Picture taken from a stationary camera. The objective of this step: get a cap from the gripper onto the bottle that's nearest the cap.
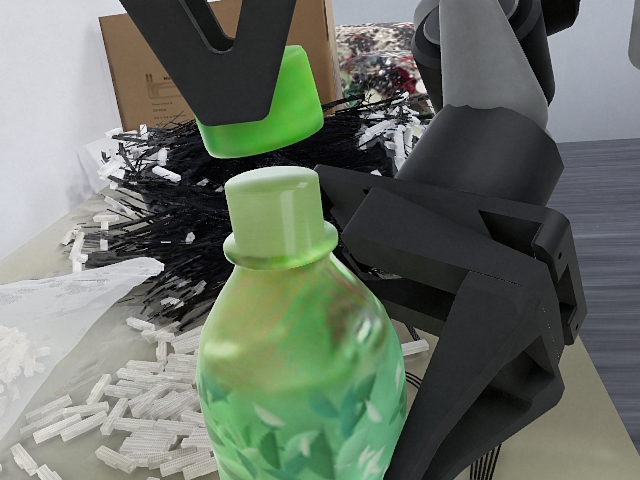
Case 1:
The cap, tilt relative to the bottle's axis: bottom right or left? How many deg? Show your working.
Bottom at (266, 136)
10 mm back along its center line: (255, 96)
If it were straight, that would be at (260, 95)
The difference has a component of 5.5 px left
At about 4.15 px/mm, that's 5.5 / 4.15 = 1.3 mm
Its tail end leans asin(1.3 / 10) = 7° that way, so its bottom points right
Answer: 7 degrees right
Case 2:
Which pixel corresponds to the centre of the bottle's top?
(271, 180)
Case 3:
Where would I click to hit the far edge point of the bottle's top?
(269, 166)
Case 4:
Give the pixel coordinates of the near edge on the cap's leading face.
(268, 152)
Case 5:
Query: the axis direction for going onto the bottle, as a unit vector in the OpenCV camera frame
[0.10, 0.91, 0.41]
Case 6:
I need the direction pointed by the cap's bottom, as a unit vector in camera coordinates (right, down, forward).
[0.23, 0.88, 0.42]
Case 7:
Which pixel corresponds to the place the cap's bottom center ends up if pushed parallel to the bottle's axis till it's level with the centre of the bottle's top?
(272, 179)
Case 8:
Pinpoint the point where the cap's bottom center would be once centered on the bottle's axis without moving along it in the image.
(265, 137)
